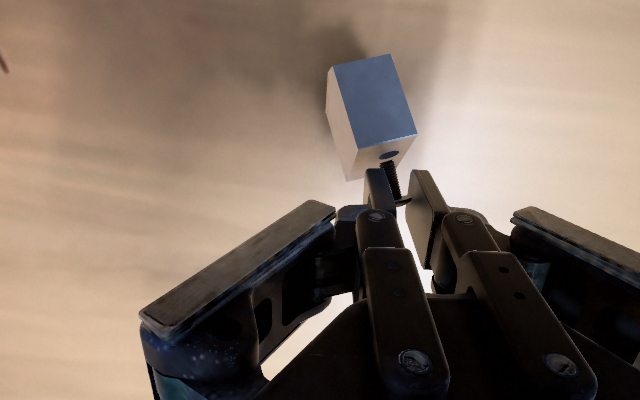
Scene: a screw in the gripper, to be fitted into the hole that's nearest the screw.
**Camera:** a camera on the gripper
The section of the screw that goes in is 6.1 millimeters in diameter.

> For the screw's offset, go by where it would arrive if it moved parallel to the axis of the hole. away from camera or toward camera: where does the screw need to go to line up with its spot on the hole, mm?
away from camera, 4.0 mm
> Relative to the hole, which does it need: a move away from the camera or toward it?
away
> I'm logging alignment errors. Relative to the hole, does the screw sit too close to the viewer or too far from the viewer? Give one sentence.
It sits too close to the viewer.
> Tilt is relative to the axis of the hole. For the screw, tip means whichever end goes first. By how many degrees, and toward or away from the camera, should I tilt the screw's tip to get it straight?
18 degrees, away from the camera.
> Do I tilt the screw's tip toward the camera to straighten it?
No.
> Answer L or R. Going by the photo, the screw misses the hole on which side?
L
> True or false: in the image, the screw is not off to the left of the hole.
False
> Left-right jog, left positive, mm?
-1.7 mm
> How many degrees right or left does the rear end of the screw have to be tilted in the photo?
5° right.
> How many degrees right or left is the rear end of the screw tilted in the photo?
5° left.
